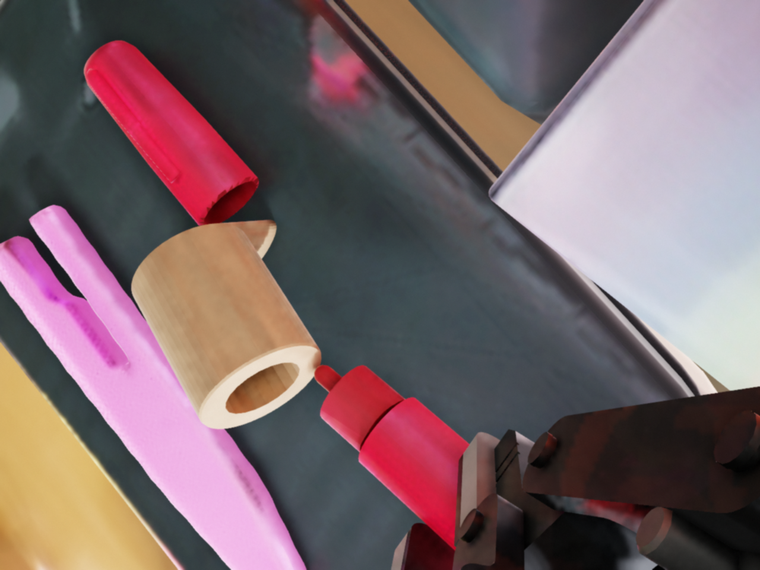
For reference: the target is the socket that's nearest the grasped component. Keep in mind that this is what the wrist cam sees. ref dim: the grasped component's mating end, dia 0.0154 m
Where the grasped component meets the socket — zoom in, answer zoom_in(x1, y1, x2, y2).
zoom_in(140, 180, 510, 550)
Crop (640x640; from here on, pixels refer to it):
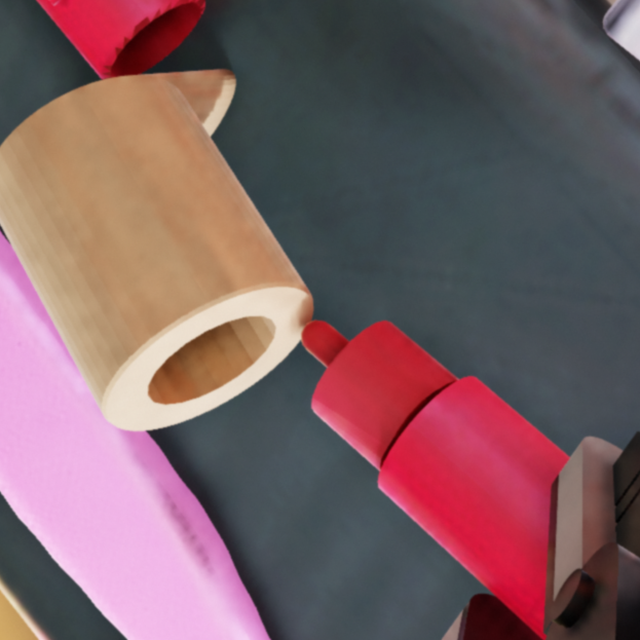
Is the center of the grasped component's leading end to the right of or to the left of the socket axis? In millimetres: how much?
Right, 12.5 mm
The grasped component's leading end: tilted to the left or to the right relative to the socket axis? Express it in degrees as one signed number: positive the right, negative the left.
-15
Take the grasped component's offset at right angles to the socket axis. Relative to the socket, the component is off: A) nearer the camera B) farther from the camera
B
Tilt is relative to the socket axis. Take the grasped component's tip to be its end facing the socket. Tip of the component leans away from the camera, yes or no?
Yes
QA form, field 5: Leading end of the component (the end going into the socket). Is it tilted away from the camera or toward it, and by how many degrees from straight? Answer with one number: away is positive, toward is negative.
2°
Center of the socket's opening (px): (213, 360)
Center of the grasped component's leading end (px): (306, 326)
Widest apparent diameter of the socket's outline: 145 px
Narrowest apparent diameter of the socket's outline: 55 px
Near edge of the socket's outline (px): (195, 337)
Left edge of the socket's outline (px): (150, 399)
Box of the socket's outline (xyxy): [148, 316, 275, 404]
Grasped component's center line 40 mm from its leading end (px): (533, 527)
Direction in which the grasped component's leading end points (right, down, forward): [-0.72, -0.57, 0.39]
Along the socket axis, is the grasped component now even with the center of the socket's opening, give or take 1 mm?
Yes
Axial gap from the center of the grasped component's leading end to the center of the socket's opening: 0.6 mm
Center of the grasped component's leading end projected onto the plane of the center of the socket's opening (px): (303, 322)
